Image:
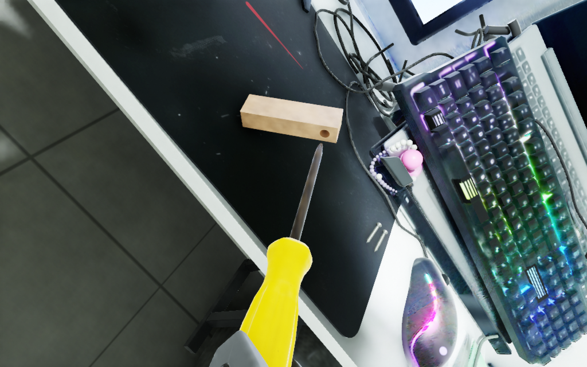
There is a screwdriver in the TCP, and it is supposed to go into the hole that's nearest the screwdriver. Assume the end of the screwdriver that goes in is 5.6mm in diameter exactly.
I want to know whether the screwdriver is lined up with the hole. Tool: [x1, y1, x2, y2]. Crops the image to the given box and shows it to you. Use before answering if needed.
[270, 100, 370, 200]
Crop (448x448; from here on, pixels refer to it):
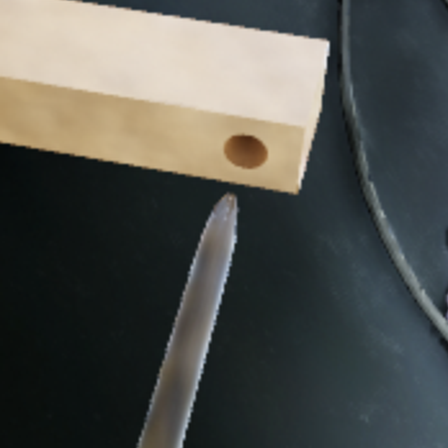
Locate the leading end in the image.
(230, 195)
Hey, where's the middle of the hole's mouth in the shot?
(245, 151)
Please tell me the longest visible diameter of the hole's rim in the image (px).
46
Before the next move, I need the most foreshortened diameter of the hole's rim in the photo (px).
33
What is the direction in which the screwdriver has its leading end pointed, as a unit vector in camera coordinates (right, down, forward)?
[0.21, -0.62, 0.76]
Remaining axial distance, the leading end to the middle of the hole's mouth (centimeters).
1.27 cm
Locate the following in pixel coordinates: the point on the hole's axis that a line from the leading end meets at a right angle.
(231, 199)
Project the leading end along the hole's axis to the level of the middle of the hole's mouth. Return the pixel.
(245, 148)
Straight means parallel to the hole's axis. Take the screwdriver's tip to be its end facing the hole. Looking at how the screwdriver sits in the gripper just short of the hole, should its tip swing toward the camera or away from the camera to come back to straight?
Its tip should swing 12° toward the camera.
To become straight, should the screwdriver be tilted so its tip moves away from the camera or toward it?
It should be tilted so its tip moves toward the camera.
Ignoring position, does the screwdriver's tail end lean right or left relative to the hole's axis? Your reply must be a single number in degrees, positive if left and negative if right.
-1
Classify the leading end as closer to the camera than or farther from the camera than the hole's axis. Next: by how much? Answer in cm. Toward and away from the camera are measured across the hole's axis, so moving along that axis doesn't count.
0.07 cm closer
